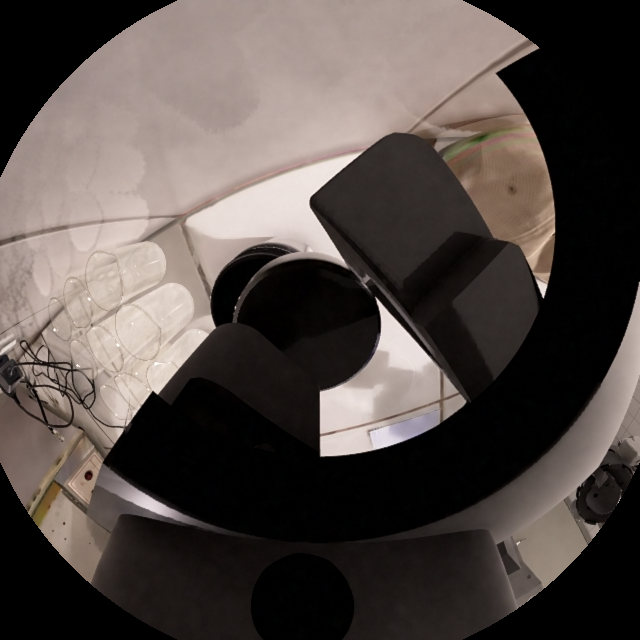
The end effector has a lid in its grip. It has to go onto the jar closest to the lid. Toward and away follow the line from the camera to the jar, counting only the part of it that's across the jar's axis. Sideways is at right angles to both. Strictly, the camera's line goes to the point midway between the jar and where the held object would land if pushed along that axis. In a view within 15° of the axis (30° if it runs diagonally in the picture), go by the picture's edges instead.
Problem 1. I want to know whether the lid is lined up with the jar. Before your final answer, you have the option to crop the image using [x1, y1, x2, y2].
[100, 140, 470, 510]
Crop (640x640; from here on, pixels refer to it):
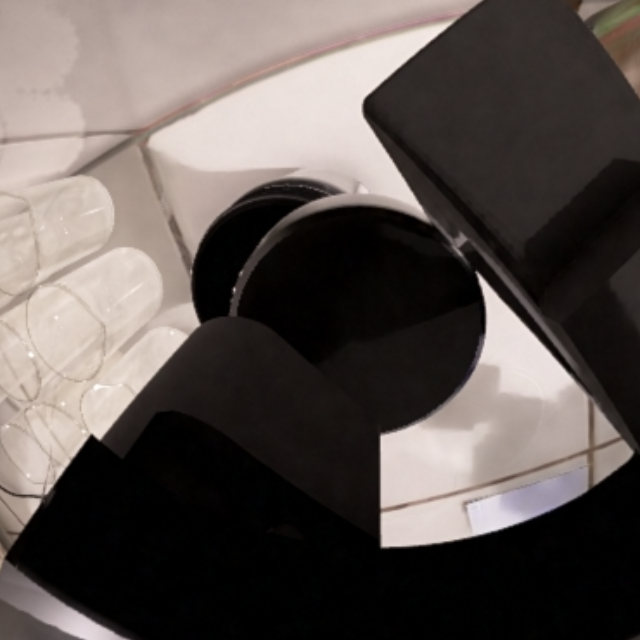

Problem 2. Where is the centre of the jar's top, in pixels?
(279, 297)

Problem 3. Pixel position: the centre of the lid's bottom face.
(357, 310)

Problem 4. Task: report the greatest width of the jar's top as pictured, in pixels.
194

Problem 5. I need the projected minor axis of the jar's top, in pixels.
179

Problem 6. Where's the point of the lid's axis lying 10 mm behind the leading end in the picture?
(358, 327)

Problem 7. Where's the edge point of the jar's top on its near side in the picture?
(309, 202)

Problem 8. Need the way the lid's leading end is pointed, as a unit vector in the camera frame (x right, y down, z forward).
[-0.06, -0.42, 0.90]

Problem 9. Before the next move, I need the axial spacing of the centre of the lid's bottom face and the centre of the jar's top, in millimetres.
4

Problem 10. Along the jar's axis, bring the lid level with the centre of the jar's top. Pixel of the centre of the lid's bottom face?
(358, 304)

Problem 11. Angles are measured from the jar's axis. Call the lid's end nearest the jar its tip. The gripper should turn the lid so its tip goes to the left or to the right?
So the tip goes to the right.

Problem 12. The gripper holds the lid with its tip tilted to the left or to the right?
The tip is tilted to the left.
